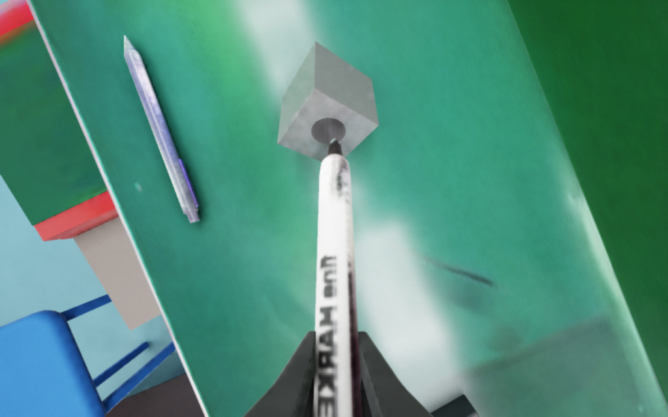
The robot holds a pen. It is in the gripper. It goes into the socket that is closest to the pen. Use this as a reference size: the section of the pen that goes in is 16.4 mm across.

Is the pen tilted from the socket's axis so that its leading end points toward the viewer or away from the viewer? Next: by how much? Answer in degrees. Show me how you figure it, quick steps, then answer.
If it were straight, the pen would be seen about 45° from end-on
It's seen about 44° from end-on
Its tail end leans 45 - 44 = 1° toward the viewer, so its leading end points away from the viewer
Answer: 1° away

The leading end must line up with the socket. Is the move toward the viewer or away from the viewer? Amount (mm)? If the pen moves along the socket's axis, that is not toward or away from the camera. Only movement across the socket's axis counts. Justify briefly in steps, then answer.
Leading end at (334, 139), socket at (328, 131)
Gap along the axis ≈ 2.5 mm
Pushed straight in, it lands at (334, 136)
Its miss has a component of 4.6 px away from the viewer
Scale that way ≈ 1.3 px/mm
Offset = 4.6 / 1.3 = 3.5 mm
Answer: 3.5 mm toward

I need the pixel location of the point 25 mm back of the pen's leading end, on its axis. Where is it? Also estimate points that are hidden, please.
(335, 173)

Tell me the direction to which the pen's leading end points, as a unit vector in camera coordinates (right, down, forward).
[-0.01, -0.86, 0.51]

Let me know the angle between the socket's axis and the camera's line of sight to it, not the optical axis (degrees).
44
